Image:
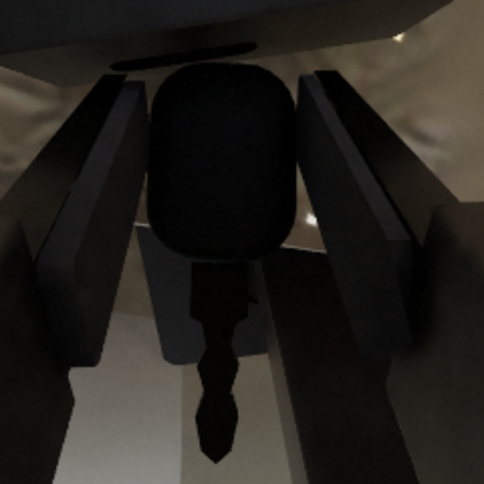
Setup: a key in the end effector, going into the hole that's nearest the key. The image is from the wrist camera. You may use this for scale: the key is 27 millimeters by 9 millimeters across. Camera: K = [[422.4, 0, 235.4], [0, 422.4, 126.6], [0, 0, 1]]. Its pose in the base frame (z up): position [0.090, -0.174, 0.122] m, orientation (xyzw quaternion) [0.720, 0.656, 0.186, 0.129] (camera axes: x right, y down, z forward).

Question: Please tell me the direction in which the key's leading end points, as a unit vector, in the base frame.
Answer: [-0.83, 0.14, -0.55]
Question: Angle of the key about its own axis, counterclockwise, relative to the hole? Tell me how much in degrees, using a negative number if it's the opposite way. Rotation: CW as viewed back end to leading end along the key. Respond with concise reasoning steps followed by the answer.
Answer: Across its leading end, its midline runs from [179, 63] to [271, 65]
Matched to the hole, that would run from [179, 63] to [270, 66]
So it's rolled about 0°
Final answer: 0
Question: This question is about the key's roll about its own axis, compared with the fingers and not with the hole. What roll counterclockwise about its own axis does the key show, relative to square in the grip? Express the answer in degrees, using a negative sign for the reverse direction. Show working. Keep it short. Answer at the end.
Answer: Across its leading end, its midline runs from [179, 63] to [271, 65]
Square in the fingers, that would run from [179, 63] to [270, 66]
So it's rolled about 1° counterclockwise
Final answer: 1
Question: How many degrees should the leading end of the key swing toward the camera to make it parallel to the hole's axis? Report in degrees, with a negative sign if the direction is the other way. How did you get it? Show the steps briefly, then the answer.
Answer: If it were straight, the key would be seen about 79° from end-on
It's seen about 74° from end-on
Its back end leans 79 - 74 = 5° toward the camera, so its leading end points away from the camera
Final answer: 5
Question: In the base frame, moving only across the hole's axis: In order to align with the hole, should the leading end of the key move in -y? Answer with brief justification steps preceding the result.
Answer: Move right ≈ -7.3 mm, along [-0.05, 1.00, -0.01]
Move away from the camera ≈ 0.1 mm, along [0.48, 0.01, -0.88]
y: -7.3 × 1.0 + 0.1 × 0.01 = -7.3 mm
Final answer: Yes
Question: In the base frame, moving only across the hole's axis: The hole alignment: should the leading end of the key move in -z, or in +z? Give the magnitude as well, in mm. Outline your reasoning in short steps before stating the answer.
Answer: Move right ≈ -7.3 mm, along [-0.05, 1.00, -0.01]
Move away from the camera ≈ 0.1 mm, along [0.48, 0.01, -0.88]
z: -7.3 × -0.01 + 0.1 × -0.88 = 0.0 mm
Final answer: 0.0 mm
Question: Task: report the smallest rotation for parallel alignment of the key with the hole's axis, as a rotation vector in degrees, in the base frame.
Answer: [-5, 5, 9]
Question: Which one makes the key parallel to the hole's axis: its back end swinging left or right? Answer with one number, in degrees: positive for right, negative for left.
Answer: 11
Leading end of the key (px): [225, 64]
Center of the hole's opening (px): [184, 57]
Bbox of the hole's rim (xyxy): [109, 42, 257, 71]
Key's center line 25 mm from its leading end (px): [221, 198]
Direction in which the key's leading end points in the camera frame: [0.02, -0.99, 0.14]
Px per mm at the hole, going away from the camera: 1.2
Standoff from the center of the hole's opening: 2.5 mm
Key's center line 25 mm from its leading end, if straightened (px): [246, 195]
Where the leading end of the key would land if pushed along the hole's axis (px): [223, 52]
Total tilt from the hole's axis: 12°
